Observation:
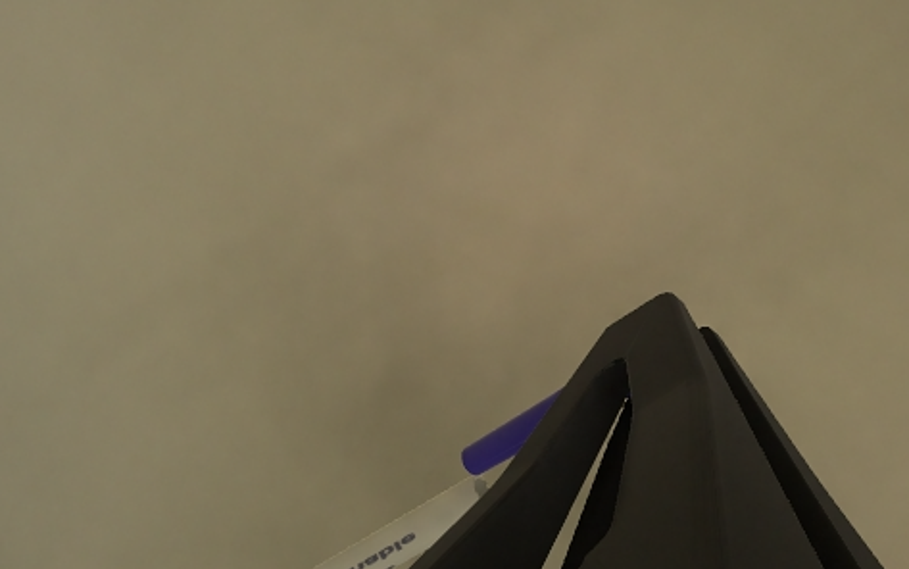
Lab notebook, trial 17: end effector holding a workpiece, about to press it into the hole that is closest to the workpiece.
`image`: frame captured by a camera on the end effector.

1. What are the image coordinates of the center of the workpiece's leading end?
(473, 460)

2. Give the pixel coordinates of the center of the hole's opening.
(483, 492)

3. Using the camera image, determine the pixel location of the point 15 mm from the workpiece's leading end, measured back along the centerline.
(523, 431)

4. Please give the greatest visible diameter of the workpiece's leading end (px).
31 px

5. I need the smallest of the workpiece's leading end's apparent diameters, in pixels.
23 px

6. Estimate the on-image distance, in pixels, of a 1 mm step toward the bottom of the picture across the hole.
5.1

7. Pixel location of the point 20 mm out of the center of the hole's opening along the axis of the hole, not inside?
(566, 444)

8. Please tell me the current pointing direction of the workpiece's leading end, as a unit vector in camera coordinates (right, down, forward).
[-0.66, 0.52, 0.55]

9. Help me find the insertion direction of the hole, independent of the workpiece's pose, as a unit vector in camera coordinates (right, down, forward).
[-0.84, 0.53, 0.13]

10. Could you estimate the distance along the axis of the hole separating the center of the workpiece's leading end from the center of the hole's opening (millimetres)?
3.8 mm

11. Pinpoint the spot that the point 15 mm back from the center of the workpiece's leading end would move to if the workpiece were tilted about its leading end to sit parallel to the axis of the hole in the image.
(538, 422)

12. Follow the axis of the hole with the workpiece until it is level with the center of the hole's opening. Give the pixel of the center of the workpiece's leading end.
(457, 469)

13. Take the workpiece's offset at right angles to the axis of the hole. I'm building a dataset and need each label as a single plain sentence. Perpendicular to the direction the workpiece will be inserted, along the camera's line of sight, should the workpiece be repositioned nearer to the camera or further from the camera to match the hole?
It should be repositioned further from the camera.

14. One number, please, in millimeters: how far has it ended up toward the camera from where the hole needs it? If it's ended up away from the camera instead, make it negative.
+6.8 mm

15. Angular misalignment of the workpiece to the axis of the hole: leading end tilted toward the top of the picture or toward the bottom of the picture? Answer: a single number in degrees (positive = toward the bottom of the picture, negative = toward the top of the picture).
-1

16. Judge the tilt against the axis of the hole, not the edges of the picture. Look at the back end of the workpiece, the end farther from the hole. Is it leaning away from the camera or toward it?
Toward it

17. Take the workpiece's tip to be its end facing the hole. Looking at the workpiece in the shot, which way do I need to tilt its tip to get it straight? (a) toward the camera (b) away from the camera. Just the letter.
a
